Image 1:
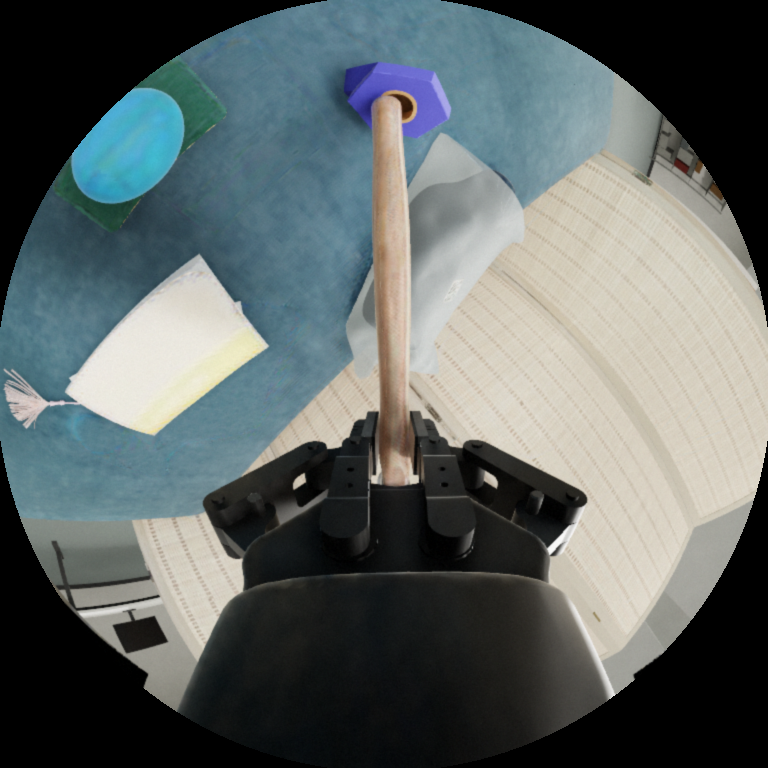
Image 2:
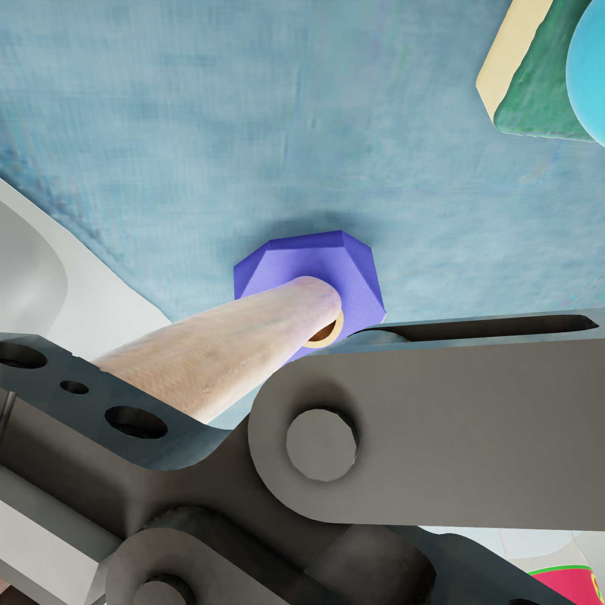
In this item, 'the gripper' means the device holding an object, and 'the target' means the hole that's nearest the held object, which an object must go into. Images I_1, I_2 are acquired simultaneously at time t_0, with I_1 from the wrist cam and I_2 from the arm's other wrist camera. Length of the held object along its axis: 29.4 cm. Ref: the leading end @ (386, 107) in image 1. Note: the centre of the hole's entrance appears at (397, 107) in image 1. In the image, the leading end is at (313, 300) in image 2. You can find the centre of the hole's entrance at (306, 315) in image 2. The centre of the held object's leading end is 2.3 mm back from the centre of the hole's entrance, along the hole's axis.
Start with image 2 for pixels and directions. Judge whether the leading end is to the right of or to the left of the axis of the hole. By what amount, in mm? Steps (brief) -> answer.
Leading end at (313, 300), hole at (306, 315)
Gap along the axis ≈ 2.3 mm
Pushed straight in, it lands at (314, 301)
Its miss has a component of 7.8 px to the right
Scale that way ≈ 2.1 px/mm
Offset = 7.8 / 2.1 = 3.7 mm
Answer: 3.7 mm right
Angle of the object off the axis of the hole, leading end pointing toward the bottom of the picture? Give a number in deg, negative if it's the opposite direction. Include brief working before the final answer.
Leading end at (313, 300)
50 mm back along its center line: (289, 314)
If it were straight, that would be at (302, 286)
The difference has a component of 27.8 px toward the bottom of the picture
At about 2.53 px/mm, that's 27.8 / 2.53 = 11.0 mm
Its rear end leans asin(11.0 / 50) = 13° that way, so its leading end points toward the top of the picture
Answer: -13
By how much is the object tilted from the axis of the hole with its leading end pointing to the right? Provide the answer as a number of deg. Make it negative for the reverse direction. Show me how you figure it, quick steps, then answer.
Leading end at (313, 300)
50 mm back along its center line: (289, 314)
If it were straight, that would be at (302, 286)
The difference has a component of 13.4 px to the left
At about 2.53 px/mm, that's 13.4 / 2.53 = 5.3 mm
Its rear end leans asin(5.3 / 50) = 6° that way, so its leading end points to the right
Answer: 6
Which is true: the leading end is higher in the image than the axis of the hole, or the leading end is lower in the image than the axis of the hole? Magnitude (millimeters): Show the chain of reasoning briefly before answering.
Leading end at (313, 300), hole at (306, 315)
Gap along the axis ≈ 2.3 mm
Pushed straight in, it lands at (314, 301)
Its miss has a component of 14.4 px toward the top of the picture
Scale that way ≈ 2.1 px/mm
Offset = 14.4 / 2.1 = 6.9 mm
Answer: 6.9 mm higher
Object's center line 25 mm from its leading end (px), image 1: (387, 127)
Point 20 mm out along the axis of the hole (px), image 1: (391, 122)
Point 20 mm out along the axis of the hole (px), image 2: (302, 311)
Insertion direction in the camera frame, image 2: [0.10, 0.11, 0.99]
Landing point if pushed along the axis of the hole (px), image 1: (386, 105)
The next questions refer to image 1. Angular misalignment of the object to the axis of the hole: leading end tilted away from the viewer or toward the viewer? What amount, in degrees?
3° away
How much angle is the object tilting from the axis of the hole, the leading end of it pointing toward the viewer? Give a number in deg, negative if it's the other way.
-3
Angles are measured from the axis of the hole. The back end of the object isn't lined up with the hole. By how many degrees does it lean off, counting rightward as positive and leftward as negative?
+14°
